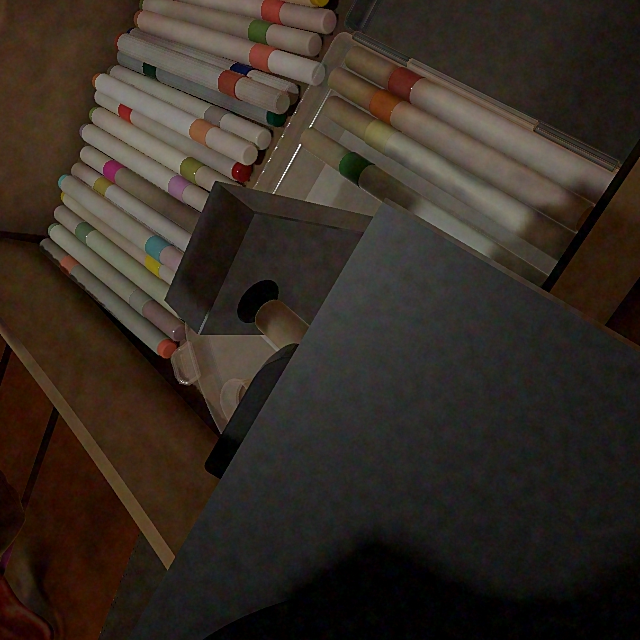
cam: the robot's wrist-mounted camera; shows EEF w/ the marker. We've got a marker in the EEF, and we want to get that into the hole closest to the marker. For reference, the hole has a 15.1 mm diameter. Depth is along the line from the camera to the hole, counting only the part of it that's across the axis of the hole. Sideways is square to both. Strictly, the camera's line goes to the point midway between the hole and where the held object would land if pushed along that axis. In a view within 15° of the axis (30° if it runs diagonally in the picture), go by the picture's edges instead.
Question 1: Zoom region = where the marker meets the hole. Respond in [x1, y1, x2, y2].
[150, 190, 320, 360]
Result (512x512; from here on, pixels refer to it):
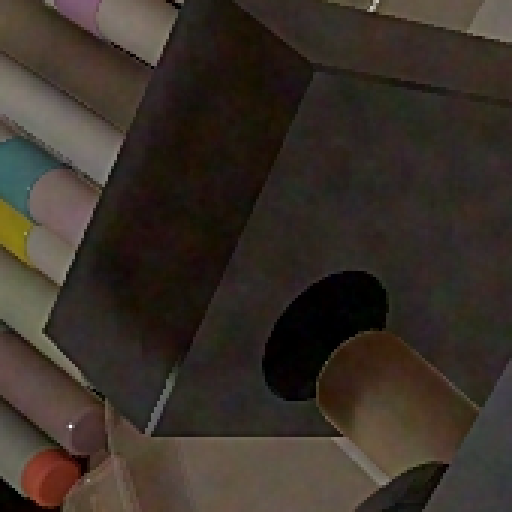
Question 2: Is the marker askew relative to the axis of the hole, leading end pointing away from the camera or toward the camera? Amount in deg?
away, 2 degrees
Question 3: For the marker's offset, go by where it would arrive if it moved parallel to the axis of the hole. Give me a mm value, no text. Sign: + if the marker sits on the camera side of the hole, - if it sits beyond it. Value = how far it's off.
10
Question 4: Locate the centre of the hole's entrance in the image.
(326, 336)
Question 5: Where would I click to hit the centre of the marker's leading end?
(355, 371)
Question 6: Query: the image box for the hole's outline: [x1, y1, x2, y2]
[263, 270, 387, 400]
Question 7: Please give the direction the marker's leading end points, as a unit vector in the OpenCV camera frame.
[-0.63, -0.54, 0.56]
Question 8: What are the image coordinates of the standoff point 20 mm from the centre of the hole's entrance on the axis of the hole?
(454, 451)
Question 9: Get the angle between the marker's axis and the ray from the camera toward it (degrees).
52 degrees
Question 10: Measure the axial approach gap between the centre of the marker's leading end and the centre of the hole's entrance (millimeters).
13 mm
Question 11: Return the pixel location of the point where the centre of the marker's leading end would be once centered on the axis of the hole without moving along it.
(404, 407)
